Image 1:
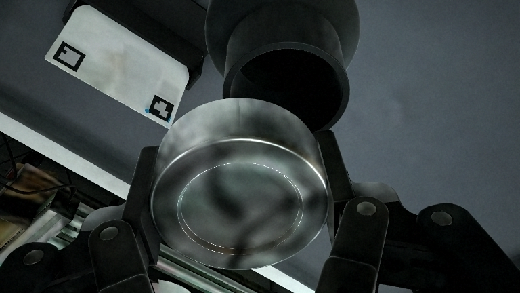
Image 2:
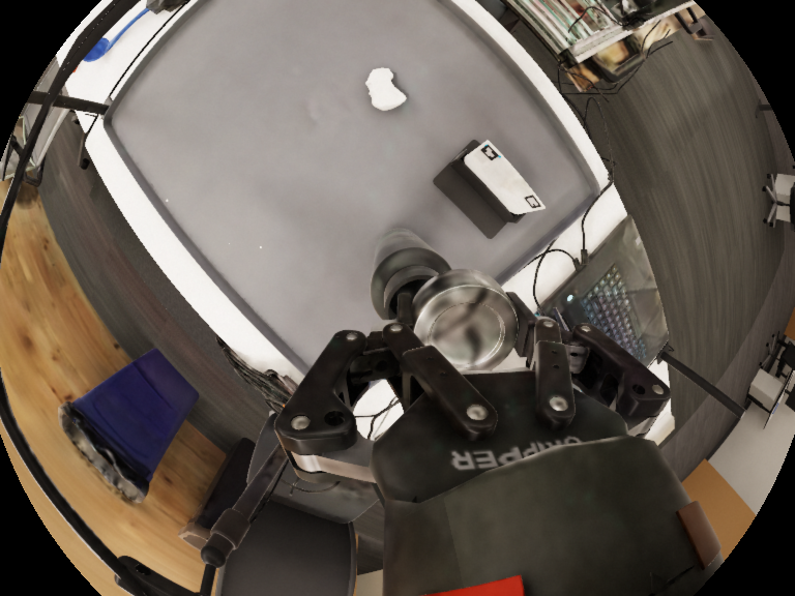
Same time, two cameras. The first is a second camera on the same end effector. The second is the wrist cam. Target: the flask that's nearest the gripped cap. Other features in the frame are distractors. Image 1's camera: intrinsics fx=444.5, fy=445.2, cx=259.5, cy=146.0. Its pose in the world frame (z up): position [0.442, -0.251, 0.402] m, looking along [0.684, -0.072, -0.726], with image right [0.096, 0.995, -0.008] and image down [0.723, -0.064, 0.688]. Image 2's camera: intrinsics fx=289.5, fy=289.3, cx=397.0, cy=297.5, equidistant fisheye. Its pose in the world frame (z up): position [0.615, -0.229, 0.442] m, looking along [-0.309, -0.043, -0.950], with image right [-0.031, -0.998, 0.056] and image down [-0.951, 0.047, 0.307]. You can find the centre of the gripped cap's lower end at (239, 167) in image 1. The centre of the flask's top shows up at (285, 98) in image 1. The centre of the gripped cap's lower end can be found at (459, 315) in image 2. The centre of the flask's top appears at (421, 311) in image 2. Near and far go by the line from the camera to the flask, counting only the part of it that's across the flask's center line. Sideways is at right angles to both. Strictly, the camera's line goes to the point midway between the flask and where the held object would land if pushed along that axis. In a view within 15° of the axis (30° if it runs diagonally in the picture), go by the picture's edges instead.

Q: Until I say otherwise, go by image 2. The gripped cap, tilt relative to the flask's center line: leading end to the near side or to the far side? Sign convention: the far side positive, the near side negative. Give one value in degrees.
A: -5
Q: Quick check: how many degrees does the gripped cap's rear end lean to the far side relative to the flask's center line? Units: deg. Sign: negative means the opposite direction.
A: +5
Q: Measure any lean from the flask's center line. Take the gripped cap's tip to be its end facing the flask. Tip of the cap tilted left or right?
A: Right
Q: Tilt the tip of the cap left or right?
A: Left
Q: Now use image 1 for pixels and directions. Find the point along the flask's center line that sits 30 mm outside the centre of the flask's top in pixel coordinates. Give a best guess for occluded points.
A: (289, 152)
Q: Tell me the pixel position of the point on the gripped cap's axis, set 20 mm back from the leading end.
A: (240, 206)
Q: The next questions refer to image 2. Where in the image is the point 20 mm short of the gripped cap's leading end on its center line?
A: (466, 334)
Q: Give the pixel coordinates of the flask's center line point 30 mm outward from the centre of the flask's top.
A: (428, 330)
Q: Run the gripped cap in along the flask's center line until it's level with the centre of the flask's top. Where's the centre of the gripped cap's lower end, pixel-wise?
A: (448, 299)
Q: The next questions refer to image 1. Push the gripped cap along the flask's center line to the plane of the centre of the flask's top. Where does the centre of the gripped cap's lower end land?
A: (242, 115)
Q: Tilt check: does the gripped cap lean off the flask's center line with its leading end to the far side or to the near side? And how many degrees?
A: Far side, 8 degrees
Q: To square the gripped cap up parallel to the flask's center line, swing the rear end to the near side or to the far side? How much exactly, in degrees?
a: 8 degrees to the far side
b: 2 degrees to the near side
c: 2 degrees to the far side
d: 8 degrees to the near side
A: a
